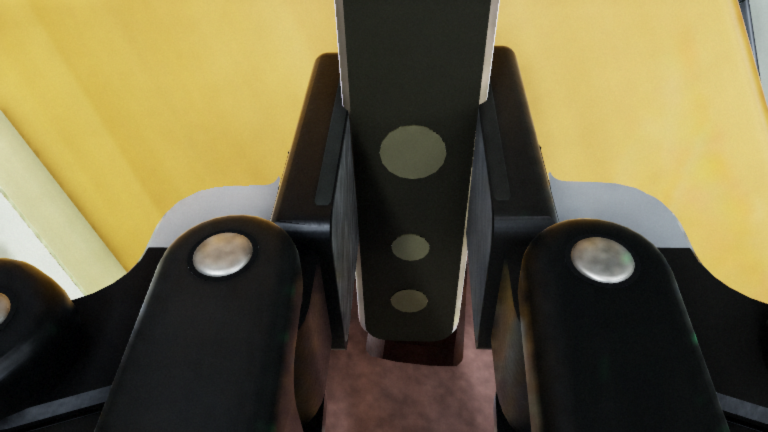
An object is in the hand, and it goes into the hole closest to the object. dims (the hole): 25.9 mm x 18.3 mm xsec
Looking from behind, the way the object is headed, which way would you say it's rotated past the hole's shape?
Counterclockwise.
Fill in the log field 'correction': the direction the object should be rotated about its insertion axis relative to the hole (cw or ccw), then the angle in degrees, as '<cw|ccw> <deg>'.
cw 5
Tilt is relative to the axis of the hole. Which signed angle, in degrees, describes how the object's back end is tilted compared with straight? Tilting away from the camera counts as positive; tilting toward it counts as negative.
+3°
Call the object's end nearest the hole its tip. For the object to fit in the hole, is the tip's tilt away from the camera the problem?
No
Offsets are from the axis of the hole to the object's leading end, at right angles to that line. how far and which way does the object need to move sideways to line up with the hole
2.2 mm right
